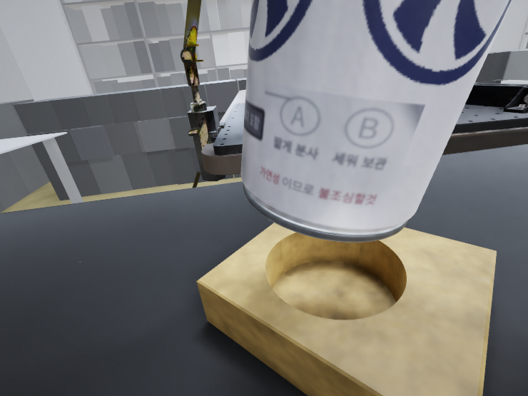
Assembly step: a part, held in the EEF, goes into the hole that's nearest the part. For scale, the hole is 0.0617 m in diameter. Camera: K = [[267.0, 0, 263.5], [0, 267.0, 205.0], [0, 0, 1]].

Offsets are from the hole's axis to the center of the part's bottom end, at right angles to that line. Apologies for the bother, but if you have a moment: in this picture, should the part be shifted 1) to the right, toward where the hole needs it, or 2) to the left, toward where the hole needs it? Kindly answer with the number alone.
1

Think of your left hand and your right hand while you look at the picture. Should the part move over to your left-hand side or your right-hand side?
It should move over to the right-hand side.

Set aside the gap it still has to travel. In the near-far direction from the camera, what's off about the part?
It's too near the camera.

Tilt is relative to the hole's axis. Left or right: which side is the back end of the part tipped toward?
Right

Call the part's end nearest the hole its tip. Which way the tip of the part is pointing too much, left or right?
It points too much to the left.

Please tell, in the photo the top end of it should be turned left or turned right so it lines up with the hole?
left
